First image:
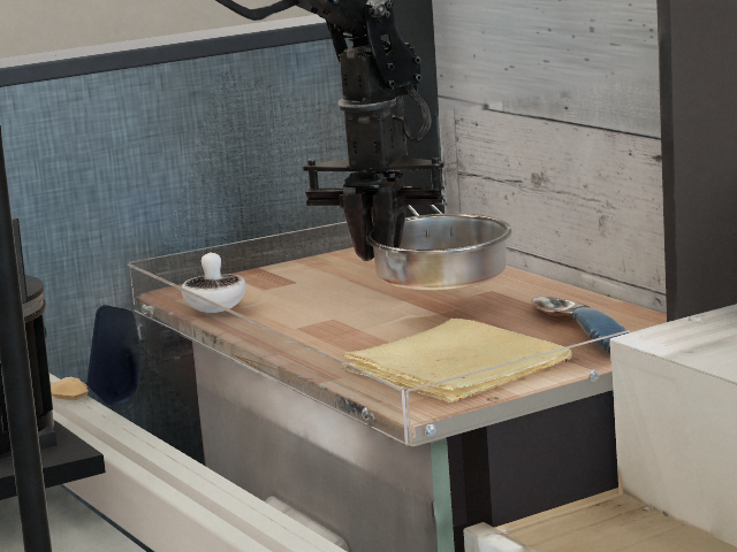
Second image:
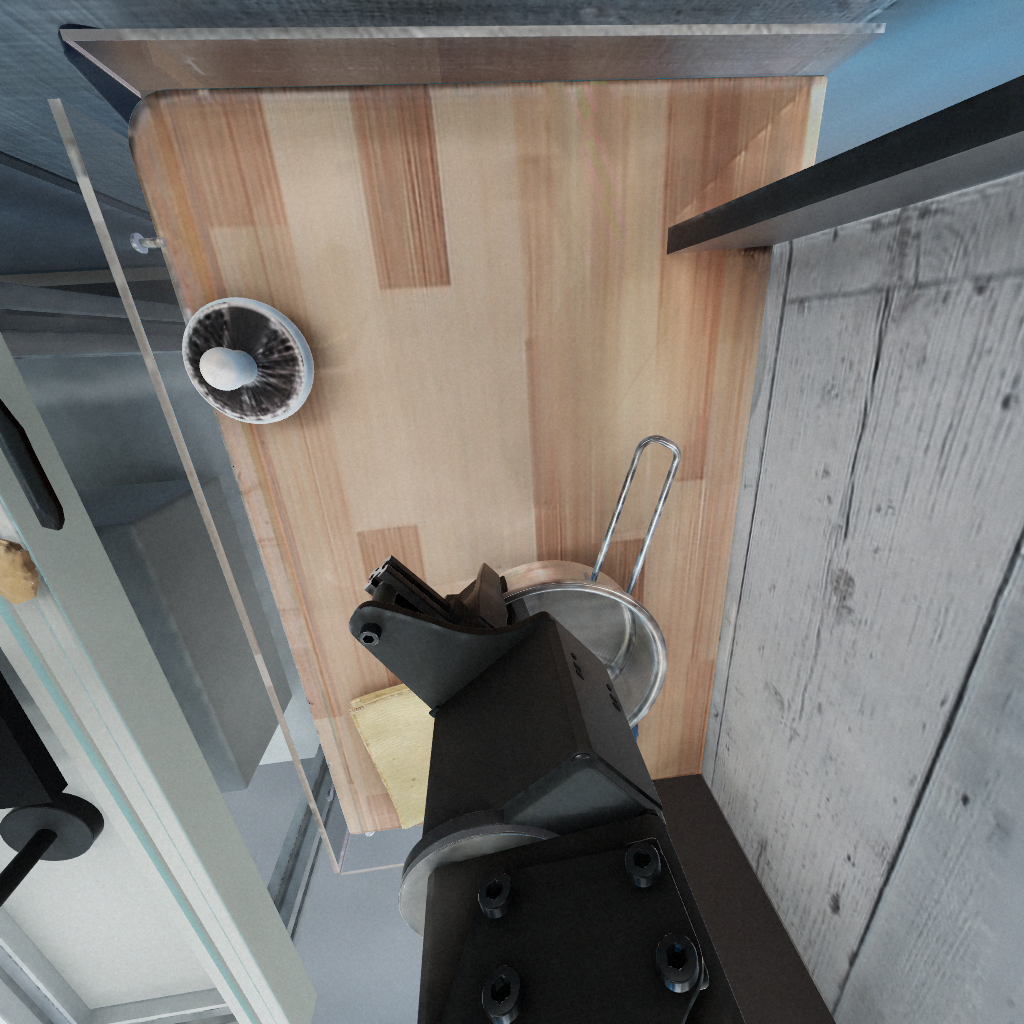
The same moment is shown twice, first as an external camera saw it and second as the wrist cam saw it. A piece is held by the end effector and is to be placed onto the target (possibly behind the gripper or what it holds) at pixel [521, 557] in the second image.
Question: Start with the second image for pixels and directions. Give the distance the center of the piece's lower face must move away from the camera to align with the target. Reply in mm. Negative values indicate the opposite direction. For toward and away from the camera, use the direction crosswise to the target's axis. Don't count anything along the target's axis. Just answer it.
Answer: -28.6
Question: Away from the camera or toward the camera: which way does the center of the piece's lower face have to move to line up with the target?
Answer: toward
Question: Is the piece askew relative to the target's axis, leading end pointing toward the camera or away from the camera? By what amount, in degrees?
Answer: toward, 1°
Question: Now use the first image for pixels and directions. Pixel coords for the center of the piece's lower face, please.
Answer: (441, 272)
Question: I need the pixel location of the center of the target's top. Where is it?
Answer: (414, 311)
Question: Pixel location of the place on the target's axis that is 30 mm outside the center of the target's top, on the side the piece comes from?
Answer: (411, 269)
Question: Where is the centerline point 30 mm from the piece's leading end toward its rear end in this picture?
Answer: (438, 230)
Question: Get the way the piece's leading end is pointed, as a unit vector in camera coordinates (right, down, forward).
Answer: [0.06, 0.96, 0.28]
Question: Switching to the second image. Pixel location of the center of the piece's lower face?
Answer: (545, 636)
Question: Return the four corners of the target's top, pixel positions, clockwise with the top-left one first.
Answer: (109, 89), (831, 67), (720, 782), (345, 836)
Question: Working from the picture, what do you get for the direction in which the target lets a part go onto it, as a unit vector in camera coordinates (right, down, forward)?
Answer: [-0.10, -0.36, 0.93]
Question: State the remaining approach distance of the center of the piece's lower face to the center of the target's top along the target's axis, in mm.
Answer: 31.8 mm
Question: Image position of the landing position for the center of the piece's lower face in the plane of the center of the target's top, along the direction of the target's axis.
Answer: (535, 601)
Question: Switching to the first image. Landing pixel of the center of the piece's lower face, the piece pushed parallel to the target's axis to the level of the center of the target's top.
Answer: (444, 317)
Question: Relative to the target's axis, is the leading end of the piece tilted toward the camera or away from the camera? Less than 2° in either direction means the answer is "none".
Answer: none
